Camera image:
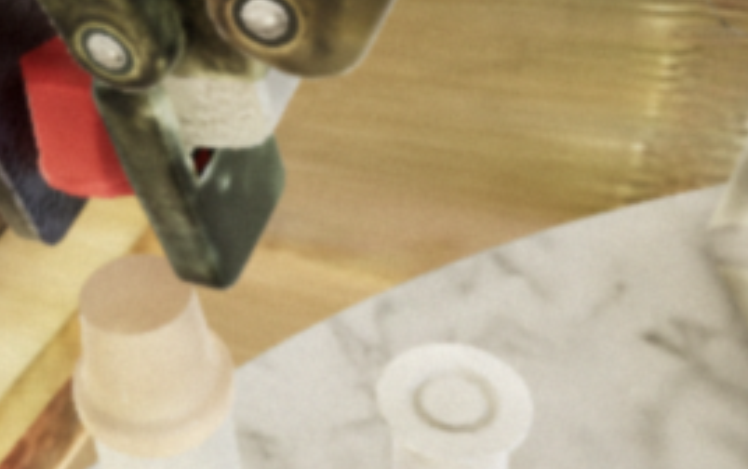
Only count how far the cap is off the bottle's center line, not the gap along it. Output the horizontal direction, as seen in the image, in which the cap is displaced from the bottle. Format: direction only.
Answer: right
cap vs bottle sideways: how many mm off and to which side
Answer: 3 mm, right
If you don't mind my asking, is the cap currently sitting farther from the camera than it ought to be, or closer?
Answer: closer
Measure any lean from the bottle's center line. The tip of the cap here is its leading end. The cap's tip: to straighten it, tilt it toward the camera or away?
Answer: Away, by 9°.
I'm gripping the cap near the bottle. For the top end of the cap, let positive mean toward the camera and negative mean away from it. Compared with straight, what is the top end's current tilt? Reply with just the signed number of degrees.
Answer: -9
